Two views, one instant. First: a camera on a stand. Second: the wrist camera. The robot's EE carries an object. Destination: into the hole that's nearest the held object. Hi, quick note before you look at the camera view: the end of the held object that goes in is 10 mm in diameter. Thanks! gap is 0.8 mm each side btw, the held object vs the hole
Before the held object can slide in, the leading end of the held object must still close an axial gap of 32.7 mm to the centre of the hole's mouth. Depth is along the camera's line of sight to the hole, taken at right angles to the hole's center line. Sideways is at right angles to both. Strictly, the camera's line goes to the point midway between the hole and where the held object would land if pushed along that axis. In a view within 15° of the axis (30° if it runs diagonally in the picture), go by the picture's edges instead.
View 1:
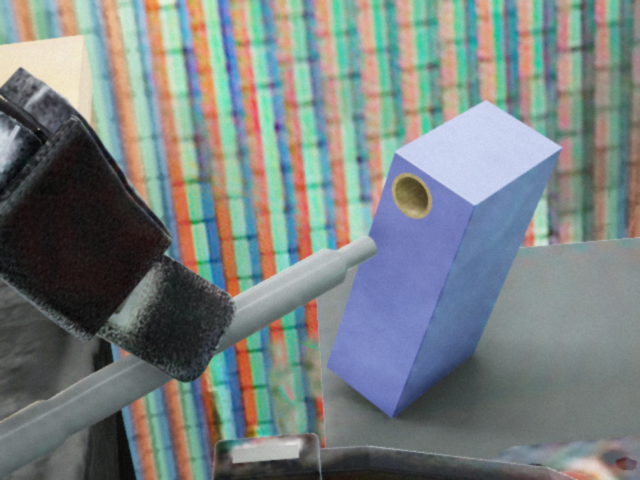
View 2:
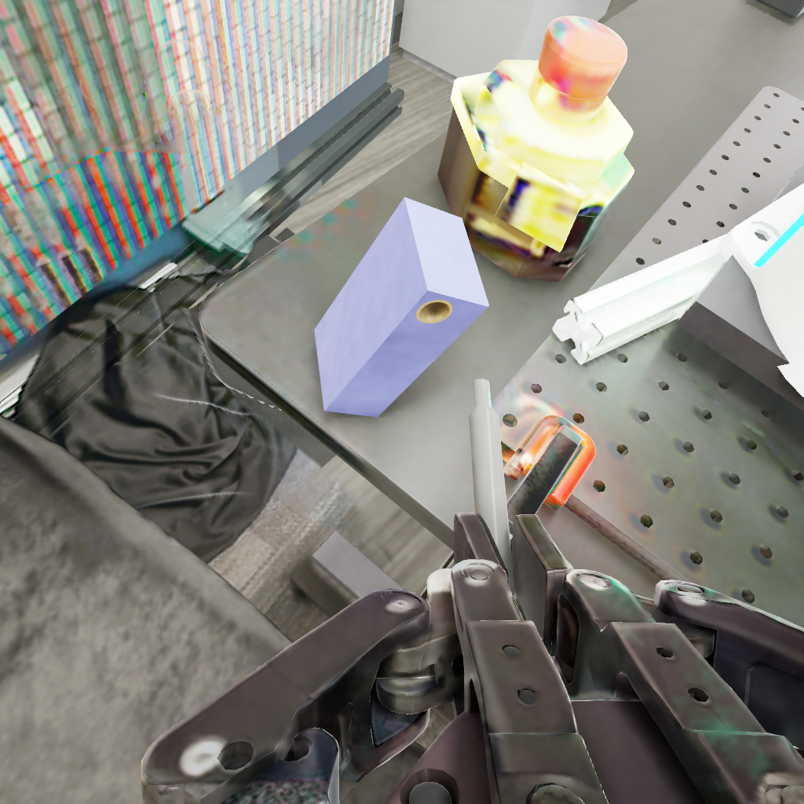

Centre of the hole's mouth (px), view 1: (411, 195)
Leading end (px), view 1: (369, 245)
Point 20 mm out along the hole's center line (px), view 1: (368, 222)
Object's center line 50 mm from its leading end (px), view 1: (216, 330)
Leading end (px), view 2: (480, 383)
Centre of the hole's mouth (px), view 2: (434, 312)
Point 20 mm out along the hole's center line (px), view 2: (445, 356)
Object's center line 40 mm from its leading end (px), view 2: (489, 493)
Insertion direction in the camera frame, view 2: [-0.17, -0.86, 0.48]
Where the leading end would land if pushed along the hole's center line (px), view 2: (460, 309)
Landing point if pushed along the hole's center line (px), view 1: (440, 200)
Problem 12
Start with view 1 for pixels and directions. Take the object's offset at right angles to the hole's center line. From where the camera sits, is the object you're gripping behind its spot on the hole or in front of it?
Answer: In front
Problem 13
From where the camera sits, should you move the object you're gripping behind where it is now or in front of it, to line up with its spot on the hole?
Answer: Behind
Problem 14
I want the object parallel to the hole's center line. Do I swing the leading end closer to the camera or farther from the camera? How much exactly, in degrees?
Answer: Farther, 9°
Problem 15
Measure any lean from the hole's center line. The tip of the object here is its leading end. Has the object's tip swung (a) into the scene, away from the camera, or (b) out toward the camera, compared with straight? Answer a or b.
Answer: b
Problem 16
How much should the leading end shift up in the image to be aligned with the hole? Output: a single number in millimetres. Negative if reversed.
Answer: 5.3
